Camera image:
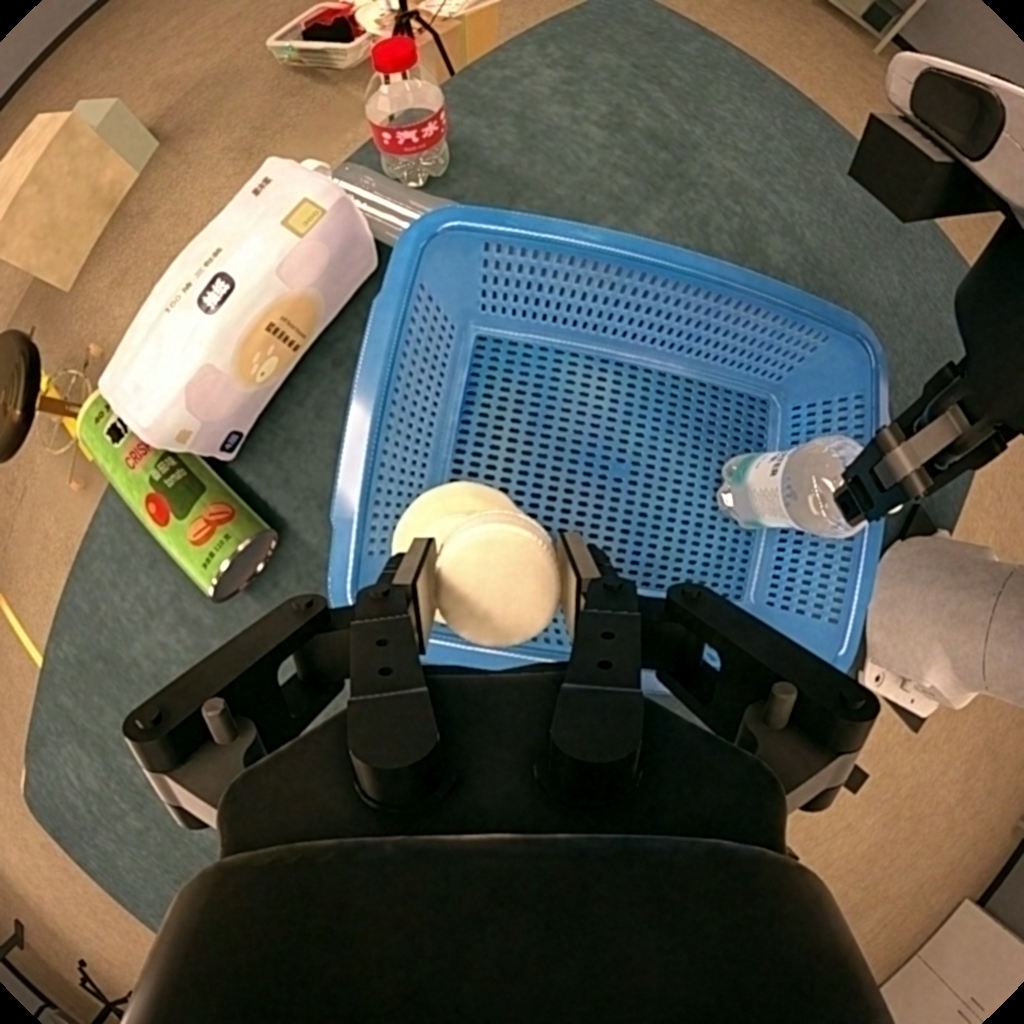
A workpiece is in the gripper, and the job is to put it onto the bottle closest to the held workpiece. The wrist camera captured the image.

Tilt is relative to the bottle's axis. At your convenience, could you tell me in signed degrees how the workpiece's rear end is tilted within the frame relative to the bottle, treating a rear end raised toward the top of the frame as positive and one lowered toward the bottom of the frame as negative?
-11°
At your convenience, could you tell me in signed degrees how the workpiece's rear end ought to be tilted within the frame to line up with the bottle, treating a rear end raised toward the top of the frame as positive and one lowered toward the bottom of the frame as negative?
+11°
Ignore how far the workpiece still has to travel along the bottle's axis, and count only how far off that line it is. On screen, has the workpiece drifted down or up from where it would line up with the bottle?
Up
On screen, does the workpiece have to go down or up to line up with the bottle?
Down
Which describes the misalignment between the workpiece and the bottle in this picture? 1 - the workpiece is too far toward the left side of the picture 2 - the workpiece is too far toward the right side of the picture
2
